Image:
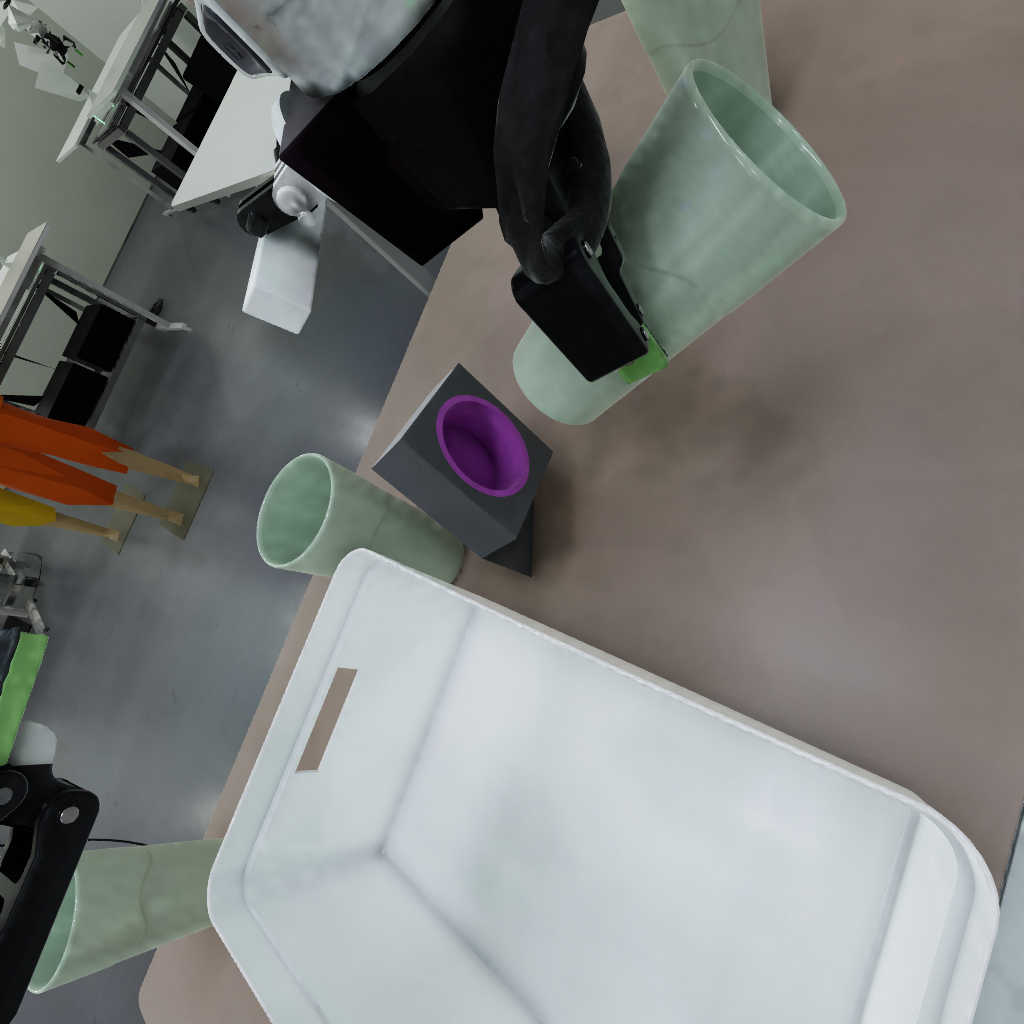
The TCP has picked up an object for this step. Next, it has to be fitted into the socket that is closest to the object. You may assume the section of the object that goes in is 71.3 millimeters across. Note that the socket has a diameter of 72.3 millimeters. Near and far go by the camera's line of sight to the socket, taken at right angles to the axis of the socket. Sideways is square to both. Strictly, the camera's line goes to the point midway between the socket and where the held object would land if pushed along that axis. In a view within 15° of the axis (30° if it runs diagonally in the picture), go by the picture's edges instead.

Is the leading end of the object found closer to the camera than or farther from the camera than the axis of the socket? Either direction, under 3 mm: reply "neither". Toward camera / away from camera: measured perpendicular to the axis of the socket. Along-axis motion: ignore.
Farther
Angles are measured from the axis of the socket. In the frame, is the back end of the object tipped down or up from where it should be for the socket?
up
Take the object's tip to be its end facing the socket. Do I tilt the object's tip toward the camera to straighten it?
Yes.
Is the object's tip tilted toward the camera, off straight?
No.
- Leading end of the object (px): (557, 381)
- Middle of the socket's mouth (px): (485, 444)
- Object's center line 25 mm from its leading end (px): (580, 356)
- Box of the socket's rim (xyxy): [442, 401, 524, 490]
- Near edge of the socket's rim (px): (458, 467)
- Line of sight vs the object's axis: 52°
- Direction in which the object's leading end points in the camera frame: [-0.48, 0.42, 0.77]
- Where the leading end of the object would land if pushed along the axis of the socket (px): (487, 438)
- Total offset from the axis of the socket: 6.4 mm
